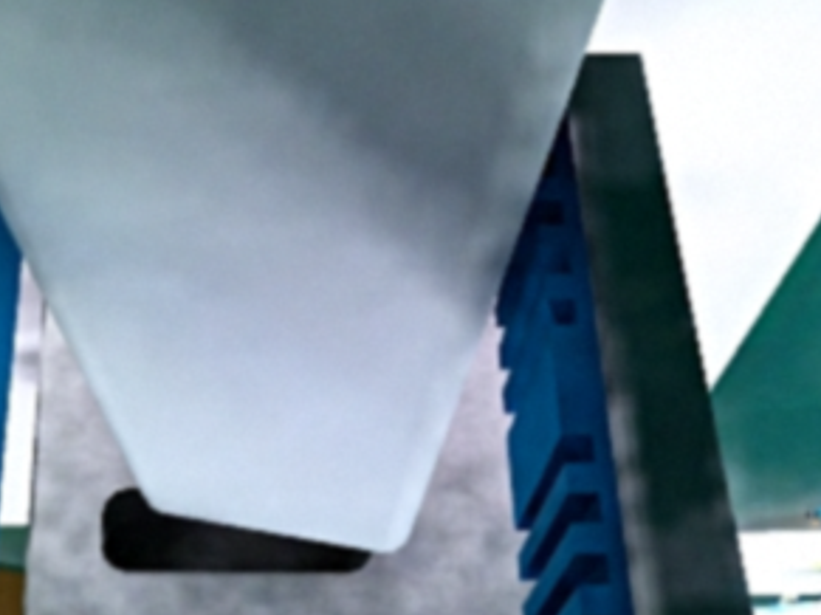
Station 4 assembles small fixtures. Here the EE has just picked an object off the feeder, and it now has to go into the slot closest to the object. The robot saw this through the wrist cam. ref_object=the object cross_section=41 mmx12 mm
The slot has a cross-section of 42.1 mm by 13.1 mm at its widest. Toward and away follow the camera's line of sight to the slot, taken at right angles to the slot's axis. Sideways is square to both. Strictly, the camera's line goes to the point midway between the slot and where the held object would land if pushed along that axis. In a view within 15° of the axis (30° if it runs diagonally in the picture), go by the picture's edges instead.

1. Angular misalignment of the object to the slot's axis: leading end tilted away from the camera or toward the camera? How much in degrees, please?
Away, 5°
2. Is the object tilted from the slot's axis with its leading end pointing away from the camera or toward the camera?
Away
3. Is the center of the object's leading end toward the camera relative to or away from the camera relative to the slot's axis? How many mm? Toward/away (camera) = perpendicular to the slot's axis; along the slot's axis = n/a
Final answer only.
Away, 5.2 mm
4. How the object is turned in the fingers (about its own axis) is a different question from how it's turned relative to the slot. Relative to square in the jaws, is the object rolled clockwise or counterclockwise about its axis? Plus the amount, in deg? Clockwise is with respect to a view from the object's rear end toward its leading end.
Clockwise, 12°
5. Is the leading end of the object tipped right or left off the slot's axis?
Right
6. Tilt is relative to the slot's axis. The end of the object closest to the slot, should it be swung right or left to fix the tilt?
It should be swung left.
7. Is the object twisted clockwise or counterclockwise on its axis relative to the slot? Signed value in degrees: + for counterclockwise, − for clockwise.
-12
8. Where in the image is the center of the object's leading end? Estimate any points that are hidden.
(278,493)
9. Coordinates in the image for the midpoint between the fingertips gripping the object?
(255,148)
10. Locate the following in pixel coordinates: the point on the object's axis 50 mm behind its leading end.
(270,390)
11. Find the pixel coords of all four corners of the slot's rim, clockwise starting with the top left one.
(102,487), (371,491), (374,573), (99,571)
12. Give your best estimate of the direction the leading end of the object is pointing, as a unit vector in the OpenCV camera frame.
[-0.04, 0.35, 0.93]
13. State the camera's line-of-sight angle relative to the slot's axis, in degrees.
15°
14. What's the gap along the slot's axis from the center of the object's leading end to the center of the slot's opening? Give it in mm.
Can't tell exactly from nearly end-on: probably 0 to 17 mm. A side view would settle it.
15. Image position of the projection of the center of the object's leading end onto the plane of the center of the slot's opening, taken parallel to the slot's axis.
(271,508)
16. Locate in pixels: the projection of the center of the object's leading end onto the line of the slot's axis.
(245,515)
